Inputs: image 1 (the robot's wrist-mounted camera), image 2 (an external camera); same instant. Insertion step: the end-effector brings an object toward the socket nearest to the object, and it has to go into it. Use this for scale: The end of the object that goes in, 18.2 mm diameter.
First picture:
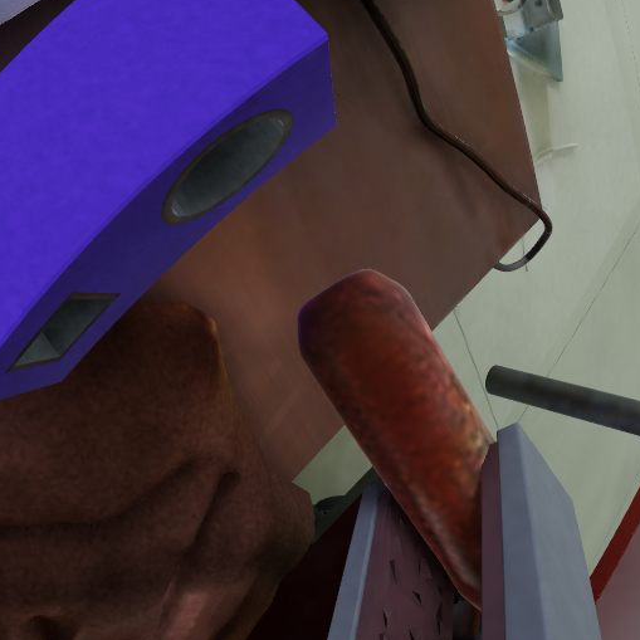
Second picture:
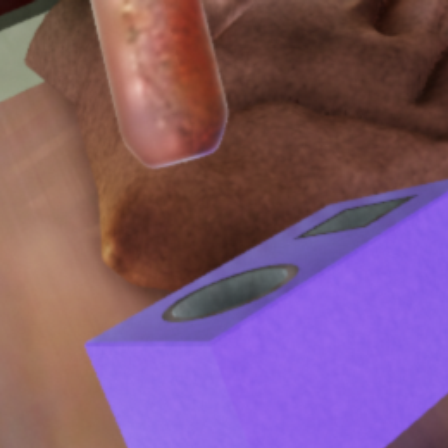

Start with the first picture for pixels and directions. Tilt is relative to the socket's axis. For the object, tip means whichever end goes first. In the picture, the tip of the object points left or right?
right

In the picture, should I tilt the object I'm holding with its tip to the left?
Yes

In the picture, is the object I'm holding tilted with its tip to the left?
No

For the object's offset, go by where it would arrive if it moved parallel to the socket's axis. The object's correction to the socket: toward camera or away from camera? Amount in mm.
Away from camera, 1.6 mm.
